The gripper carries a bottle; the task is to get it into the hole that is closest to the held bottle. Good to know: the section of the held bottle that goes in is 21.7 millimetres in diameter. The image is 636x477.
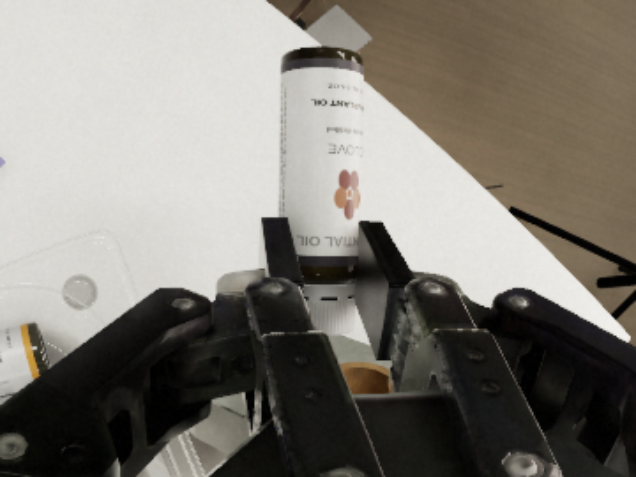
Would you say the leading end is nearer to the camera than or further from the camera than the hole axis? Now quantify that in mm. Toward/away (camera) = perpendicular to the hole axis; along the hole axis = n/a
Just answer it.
5.7 mm nearer
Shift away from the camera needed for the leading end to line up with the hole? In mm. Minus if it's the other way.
5.7
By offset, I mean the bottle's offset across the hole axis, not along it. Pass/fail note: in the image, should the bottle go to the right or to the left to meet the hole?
To the right
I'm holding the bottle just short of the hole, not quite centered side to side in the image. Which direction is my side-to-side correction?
Rightward.
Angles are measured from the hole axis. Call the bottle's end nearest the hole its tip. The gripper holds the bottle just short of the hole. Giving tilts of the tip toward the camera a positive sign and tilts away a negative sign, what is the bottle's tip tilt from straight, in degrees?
+25.2°
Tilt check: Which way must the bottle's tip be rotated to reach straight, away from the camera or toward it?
The tip must be rotated 25.2° away from the camera.
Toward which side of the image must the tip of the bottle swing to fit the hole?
Left
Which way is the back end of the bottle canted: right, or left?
It's canted left.
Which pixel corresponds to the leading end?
(316, 329)
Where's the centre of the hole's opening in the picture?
(360, 391)
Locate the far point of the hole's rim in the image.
(361, 367)
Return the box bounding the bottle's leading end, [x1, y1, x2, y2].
[279, 323, 354, 337]
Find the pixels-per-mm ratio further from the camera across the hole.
2.1
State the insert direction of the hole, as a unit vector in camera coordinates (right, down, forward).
[0.03, 0.89, 0.45]
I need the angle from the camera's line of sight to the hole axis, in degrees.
48.6
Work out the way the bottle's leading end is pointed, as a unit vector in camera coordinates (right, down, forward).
[-0.02, 1.00, 0.03]
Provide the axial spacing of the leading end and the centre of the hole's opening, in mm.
27.3
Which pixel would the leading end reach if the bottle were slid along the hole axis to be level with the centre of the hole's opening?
(313, 400)
